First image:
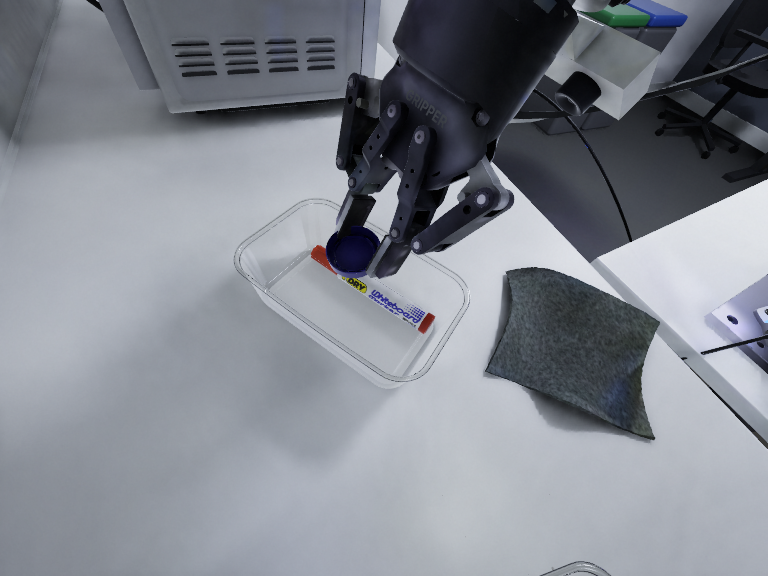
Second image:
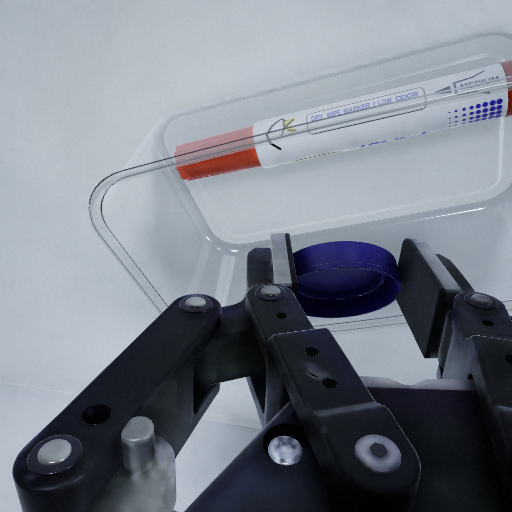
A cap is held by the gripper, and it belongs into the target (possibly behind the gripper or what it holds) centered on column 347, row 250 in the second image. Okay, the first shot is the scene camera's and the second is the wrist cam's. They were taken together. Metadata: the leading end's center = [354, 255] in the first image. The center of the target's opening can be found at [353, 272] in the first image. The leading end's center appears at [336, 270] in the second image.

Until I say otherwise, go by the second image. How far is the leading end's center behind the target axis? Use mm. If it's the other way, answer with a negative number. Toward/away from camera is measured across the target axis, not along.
-5
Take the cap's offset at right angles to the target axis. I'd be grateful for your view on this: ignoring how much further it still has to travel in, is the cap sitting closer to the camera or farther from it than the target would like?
closer
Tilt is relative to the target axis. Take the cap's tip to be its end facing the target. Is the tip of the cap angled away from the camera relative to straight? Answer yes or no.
no
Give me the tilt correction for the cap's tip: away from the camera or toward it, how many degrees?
Away from the camera, 13°
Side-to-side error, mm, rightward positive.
-4 mm
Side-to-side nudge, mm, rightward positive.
4 mm
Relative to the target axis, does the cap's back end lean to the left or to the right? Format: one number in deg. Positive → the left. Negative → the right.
-1
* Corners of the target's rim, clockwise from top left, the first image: [222, 257], [315, 192], [477, 286], [409, 391]
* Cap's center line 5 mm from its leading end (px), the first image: [353, 251]
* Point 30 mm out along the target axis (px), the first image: [354, 247]
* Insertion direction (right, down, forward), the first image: [-0.11, 0.57, 0.81]
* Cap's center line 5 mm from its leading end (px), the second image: [337, 283]
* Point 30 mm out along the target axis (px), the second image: [353, 317]
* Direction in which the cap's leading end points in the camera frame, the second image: [0.00, -0.87, 0.49]
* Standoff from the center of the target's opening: 14 mm
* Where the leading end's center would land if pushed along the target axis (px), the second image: [334, 242]
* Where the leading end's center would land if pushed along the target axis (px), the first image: [353, 266]
